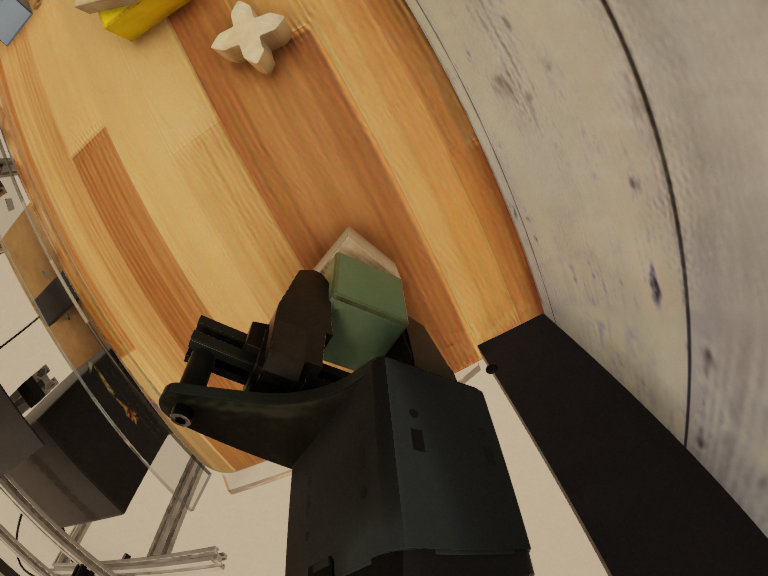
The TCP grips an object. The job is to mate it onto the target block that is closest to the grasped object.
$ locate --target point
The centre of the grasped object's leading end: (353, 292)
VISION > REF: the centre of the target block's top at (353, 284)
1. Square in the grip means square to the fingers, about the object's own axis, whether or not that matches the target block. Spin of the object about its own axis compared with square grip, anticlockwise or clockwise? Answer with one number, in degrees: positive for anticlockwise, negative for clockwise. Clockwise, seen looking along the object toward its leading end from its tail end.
2
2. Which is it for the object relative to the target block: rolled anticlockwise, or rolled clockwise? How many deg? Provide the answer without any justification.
anticlockwise, 13°
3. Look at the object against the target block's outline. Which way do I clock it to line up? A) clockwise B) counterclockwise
A
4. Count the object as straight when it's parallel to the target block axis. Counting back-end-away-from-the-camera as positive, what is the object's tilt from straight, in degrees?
16 degrees
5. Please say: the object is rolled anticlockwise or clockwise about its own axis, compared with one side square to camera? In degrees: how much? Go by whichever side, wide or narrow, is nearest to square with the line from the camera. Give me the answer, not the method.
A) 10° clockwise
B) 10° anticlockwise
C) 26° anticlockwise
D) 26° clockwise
D
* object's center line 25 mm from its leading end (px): (353, 332)
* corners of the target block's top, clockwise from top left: (347, 236), (402, 280), (359, 329), (304, 288)
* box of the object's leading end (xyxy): [307, 249, 402, 328]
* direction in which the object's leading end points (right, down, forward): [-0.06, -0.57, 0.82]
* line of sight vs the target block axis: 18°
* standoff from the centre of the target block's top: 8.5 mm
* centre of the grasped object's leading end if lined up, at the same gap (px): (353, 291)
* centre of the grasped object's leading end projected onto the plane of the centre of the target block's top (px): (353, 285)
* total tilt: 16°
